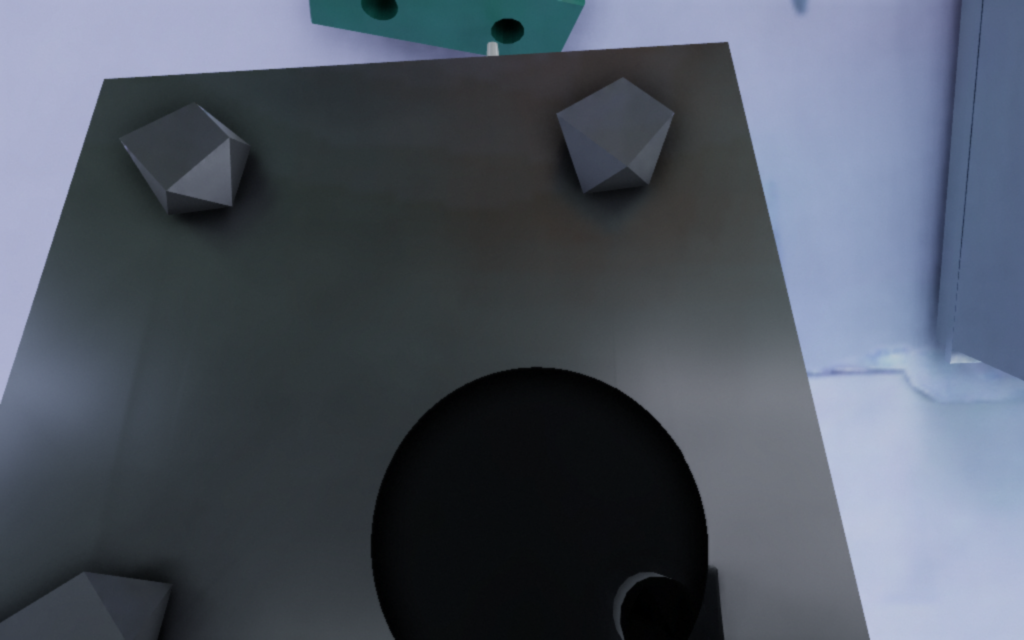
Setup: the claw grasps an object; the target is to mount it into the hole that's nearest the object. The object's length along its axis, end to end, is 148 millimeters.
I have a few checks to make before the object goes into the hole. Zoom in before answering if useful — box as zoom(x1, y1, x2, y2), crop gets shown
zoom(450, 0, 560, 110)
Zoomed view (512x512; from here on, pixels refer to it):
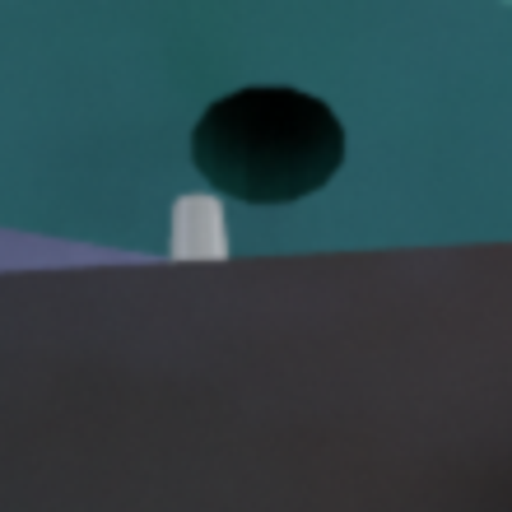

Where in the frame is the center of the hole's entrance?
[268, 146]

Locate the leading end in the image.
[197, 206]

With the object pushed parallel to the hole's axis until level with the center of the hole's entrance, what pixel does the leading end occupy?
[196, 147]

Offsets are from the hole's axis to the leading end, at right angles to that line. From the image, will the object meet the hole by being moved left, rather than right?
No

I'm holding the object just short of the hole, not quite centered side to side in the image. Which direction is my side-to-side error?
Leftward.

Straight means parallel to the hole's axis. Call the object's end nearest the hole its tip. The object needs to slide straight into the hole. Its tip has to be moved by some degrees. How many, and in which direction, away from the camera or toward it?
13.4 degrees, away from the camera.

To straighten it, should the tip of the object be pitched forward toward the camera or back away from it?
The tip should be pitched back away from the camera.

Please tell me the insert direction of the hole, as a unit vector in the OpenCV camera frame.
[-0.02, -0.97, 0.25]
